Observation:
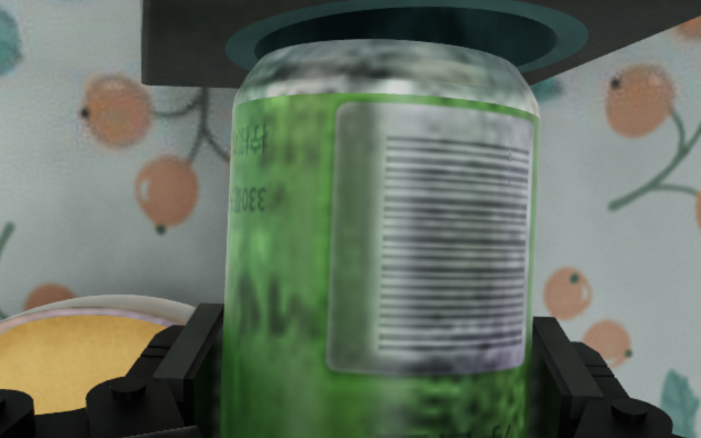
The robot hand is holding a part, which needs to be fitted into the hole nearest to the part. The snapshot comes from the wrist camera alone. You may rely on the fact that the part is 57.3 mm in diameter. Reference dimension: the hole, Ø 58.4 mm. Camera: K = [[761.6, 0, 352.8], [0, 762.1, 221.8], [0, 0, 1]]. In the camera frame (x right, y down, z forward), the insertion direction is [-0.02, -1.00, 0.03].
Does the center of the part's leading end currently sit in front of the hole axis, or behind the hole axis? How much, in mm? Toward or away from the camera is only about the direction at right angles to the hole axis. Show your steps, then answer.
Leading end at (387, 70), hole at (404, 52)
Gap along the axis ≈ 4.6 mm
Pushed straight in, it lands at (386, 46)
Its miss has a component of 7.0 px toward the viewer
Scale that way ≈ 1.3 px/mm
Offset = 7.0 / 1.3 = 5.4 mm
Answer: In front, 5.4 mm
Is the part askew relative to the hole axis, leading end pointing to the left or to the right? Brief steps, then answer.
Leading end at (387, 70)
50 mm back along its center line: (376, 333)
If it were straight, that would be at (393, 334)
The difference has a component of 16.9 px to the left
At about 5.3 px/mm, that's 16.9 / 5.3 = 3.2 mm
Its rear end leans asin(3.2 / 50) = 4° that way, so its leading end points to the right
Answer: Right
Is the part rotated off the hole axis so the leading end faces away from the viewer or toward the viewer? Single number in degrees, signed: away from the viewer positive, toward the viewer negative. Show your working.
If it were straight, the part would be seen about 77° from end-on
It's seen about 78° from end-on
Its rear end leans 78 - 77 = 1° away from the viewer, so its leading end points toward the viewer
Answer: -1
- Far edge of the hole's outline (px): (403, 83)
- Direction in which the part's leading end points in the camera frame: [0.04, -1.00, 0.01]
